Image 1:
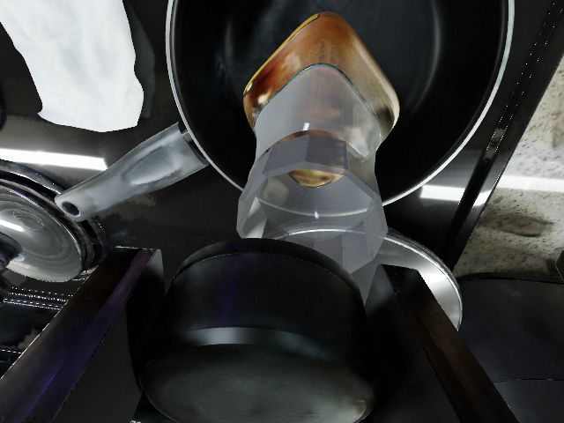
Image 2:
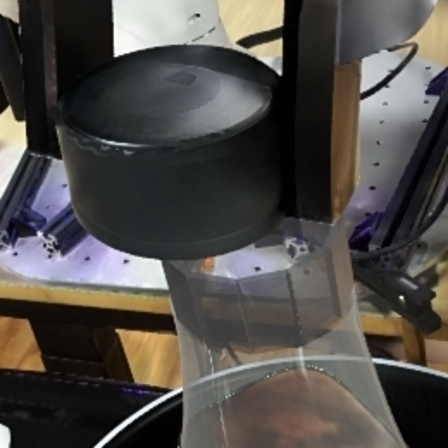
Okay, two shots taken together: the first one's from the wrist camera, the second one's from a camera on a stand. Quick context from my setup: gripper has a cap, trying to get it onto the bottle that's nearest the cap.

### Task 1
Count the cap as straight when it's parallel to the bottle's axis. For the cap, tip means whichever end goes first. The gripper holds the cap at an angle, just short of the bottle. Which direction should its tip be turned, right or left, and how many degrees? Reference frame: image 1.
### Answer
Right, 6 degrees
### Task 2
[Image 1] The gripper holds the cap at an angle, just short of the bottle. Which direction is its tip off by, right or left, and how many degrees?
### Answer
Left, 6 degrees
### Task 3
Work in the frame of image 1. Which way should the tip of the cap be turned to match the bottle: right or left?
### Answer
Right
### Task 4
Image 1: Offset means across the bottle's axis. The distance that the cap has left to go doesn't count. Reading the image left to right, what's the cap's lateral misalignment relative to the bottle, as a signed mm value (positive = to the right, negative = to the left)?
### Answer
-6 mm
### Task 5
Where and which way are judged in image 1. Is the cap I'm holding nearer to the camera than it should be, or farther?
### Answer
It's farther than it should be.
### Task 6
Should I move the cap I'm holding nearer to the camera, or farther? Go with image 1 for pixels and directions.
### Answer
I should move it nearer.
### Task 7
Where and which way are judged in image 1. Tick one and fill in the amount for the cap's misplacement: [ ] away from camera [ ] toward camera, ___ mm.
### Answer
Away from camera, 10 mm
